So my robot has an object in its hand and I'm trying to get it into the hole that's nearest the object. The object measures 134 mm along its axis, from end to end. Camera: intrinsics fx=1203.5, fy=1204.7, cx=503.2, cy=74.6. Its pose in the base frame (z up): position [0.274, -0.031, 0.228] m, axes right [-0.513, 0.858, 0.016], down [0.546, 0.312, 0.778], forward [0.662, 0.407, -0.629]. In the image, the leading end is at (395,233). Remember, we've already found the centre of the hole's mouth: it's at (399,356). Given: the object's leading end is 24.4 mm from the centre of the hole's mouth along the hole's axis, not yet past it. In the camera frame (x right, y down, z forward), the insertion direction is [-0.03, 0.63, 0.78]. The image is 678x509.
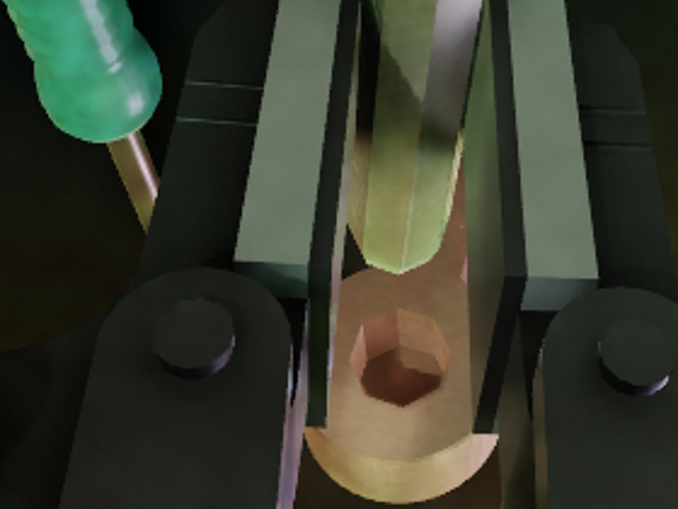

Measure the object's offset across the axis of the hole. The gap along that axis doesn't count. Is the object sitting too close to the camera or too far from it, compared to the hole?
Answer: Too far
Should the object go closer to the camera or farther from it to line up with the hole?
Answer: Closer
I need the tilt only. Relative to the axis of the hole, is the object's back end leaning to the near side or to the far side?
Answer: near side
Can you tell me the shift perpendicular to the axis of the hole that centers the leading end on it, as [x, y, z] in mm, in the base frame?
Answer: [0.2, -0.3, 3.7]
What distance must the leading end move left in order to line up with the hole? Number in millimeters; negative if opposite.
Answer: 1
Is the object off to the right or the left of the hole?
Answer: It's off to the right.
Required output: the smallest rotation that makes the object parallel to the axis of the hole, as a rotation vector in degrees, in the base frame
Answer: [1, -1, 6]
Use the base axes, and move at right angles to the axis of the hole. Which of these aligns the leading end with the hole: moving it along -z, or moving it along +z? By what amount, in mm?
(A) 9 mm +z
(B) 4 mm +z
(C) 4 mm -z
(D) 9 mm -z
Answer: B
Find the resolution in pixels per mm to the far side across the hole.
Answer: 7.1
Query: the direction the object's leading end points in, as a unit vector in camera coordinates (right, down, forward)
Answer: [-0.12, 0.60, 0.79]
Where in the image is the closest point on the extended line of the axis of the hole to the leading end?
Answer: (391,260)
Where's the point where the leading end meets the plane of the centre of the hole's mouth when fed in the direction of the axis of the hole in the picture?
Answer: (403,330)
